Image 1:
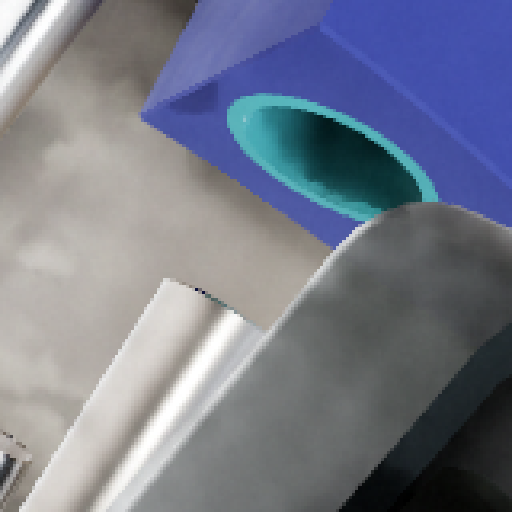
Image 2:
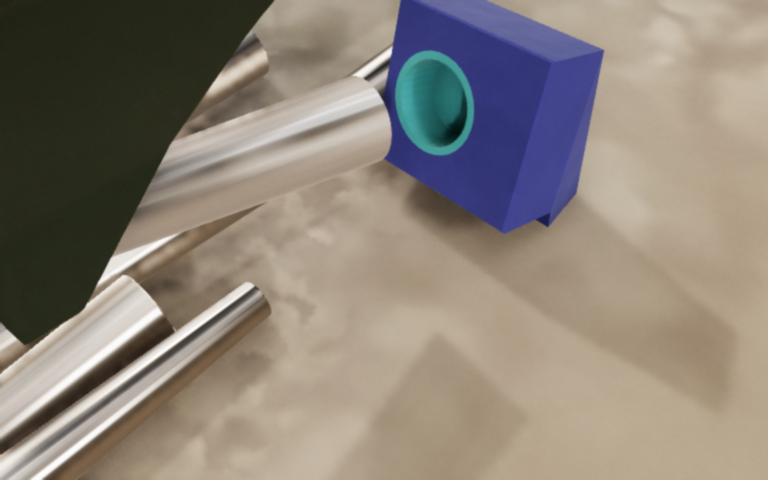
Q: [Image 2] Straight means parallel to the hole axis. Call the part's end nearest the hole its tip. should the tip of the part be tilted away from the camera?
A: yes

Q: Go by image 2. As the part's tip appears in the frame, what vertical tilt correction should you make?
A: Tip tilted down

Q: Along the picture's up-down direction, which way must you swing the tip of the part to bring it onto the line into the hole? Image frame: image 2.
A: Downward

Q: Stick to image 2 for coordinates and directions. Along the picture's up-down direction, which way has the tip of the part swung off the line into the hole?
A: Upward
